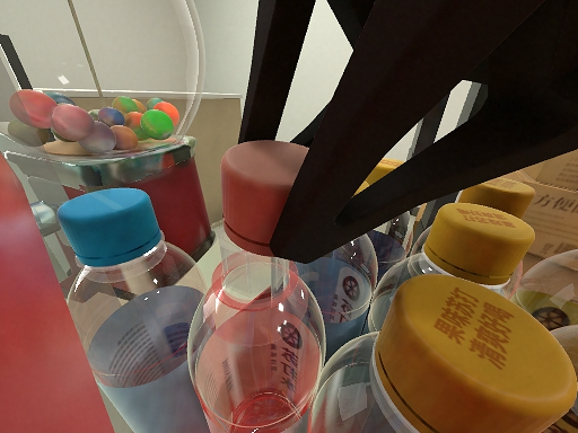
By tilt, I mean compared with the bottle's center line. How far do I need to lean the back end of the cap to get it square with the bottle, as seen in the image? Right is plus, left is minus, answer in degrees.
-4°
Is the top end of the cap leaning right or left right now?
Right
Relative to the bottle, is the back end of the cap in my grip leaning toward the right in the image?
Yes
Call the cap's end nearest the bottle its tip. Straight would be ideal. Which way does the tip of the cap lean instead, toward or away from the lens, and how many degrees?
Away from the lens, 9°
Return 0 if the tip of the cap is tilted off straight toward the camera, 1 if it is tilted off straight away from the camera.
1
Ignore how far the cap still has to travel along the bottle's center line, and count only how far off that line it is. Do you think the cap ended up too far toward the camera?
Yes
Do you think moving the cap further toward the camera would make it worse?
Yes
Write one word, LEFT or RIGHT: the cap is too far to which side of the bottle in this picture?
RIGHT
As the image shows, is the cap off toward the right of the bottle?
Yes
